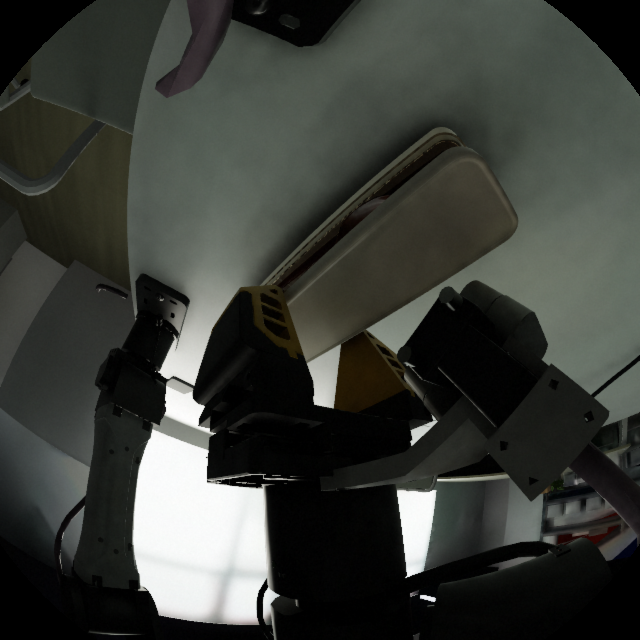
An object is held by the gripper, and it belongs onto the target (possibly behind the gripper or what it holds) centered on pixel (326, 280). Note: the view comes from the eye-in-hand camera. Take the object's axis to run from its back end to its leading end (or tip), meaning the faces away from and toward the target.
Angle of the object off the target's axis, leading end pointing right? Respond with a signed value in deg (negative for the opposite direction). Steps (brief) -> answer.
Leading end at (317, 314)
10 mm back along its center line: (318, 329)
If it were straight, that would be at (314, 328)
The difference has a component of 3.6 px right
At about 1.75 px/mm, that's 3.6 / 1.75 = 2.1 mm
Its back end leans asin(2.1 / 10) = 12° that way, so its leading end points left
Answer: -12
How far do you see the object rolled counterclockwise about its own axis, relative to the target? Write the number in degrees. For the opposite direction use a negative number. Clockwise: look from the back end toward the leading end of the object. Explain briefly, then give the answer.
Across its leading end, its midline runs from (278, 297) to (351, 329)
Matched to the target, that would run from (278, 298) to (351, 328)
So it's rolled about 1° clockwise
Answer: -1
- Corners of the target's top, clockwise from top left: (231, 323), (449, 129), (506, 210), (275, 346)
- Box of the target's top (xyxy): [231, 129, 506, 346]
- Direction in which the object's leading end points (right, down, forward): [-0.02, -0.83, 0.56]
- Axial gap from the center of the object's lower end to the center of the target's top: 29.7 mm
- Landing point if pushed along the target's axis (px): (326, 278)
